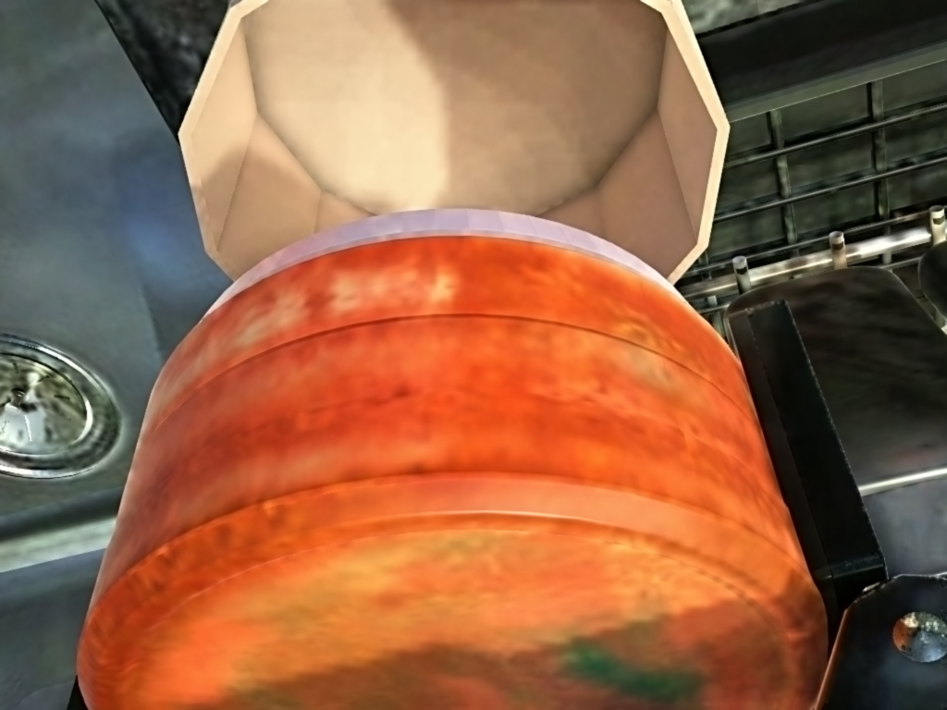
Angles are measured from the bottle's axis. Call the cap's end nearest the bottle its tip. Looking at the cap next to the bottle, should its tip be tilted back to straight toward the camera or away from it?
Its tip should be tilted back away from the camera.
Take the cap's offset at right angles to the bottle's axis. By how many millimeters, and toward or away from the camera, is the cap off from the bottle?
23.2 mm away from the camera.
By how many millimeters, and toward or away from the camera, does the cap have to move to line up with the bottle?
23.2 mm toward the camera.
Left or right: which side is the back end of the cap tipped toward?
Right
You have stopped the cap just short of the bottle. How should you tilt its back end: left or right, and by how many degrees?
Left, 2°
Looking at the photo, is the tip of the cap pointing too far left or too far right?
It's pointing too far left.
